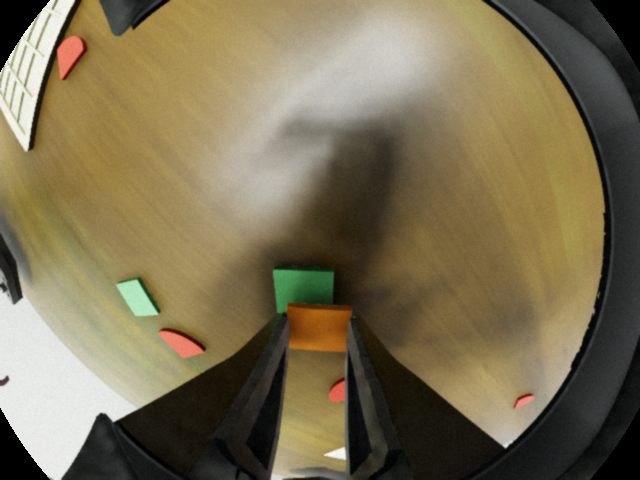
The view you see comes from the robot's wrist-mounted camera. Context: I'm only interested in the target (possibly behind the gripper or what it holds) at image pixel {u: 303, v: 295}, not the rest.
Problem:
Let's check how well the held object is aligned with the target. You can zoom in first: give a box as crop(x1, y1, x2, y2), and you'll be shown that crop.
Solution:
crop(250, 240, 390, 380)
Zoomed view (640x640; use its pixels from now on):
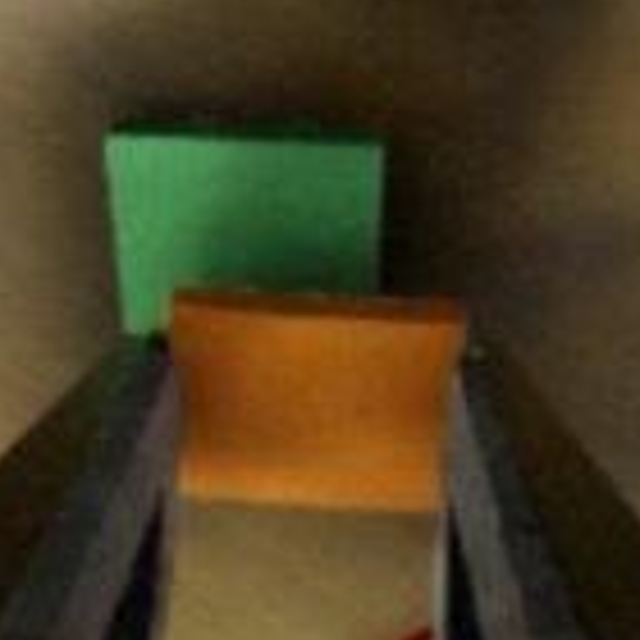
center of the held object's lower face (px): (314, 394)
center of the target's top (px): (245, 253)
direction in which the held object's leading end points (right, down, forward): [0.06, -0.44, 0.90]
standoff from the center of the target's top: 9 mm
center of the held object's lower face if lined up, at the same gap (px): (232, 317)
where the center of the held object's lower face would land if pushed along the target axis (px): (320, 328)

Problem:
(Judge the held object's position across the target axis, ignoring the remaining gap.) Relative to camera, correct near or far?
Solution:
Near

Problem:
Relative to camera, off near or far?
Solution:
Far

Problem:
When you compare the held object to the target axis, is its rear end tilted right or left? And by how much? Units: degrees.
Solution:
0 deg

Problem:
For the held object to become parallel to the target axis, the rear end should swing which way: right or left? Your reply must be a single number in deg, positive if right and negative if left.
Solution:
0
